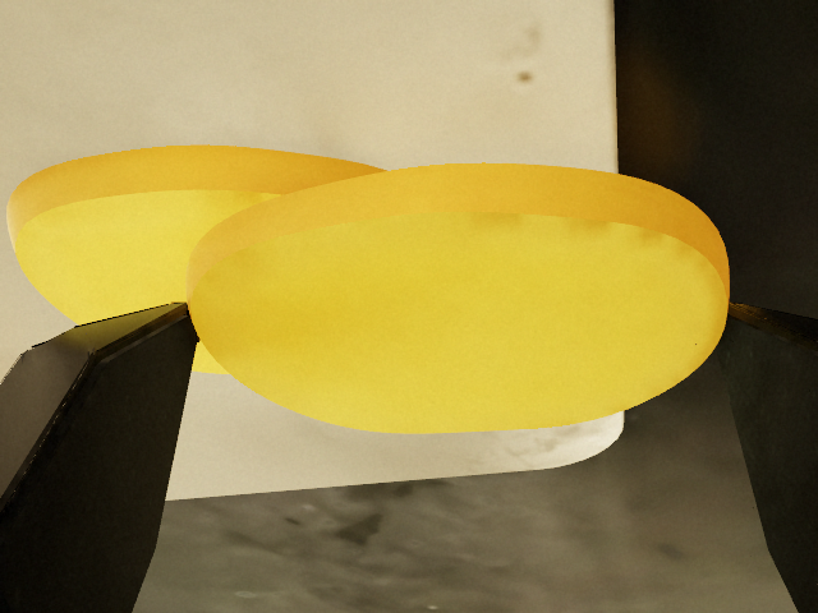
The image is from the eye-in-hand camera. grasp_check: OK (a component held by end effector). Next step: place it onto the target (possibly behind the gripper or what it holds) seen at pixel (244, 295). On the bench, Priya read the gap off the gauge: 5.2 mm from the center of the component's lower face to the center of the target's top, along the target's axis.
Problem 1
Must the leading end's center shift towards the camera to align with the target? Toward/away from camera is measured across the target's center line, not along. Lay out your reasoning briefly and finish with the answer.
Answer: Leading end at [455, 306], target at [244, 295]
Gap along the axis ≈ 5.2 mm
Pushed straight on, it lands at [455, 277]
Its miss has a component of 35.0 px towards the camera
Scale that way ≈ 4.29 px/mm
Offset = 35.0 / 4.29 = 8.2 mm
Answer: no
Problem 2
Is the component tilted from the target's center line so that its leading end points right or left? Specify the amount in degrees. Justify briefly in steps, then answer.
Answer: Leading end at [455, 306]
10 mm back along its center line: [458, 367]
If it were straight, that would be at [457, 368]
The difference has a component of 0.7 px right
At about 7.67 px/mm, that's 0.7 / 7.67 = 0.1 mm
Its back end leans asin(0.1 / 10) = 1° that way, so its leading end points left
Answer: 1 deg left
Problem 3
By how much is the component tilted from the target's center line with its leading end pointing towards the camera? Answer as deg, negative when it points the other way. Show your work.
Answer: If it were straight, the component would be seen about 53° from end-on
It's seen about 52° from end-on
Its back end leans 53 - 52 = 1° towards the camera, so its leading end points away from the camera
Answer: -1
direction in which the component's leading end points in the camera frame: [0.00, -0.78, 0.62]
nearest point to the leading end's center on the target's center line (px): [239, 324]
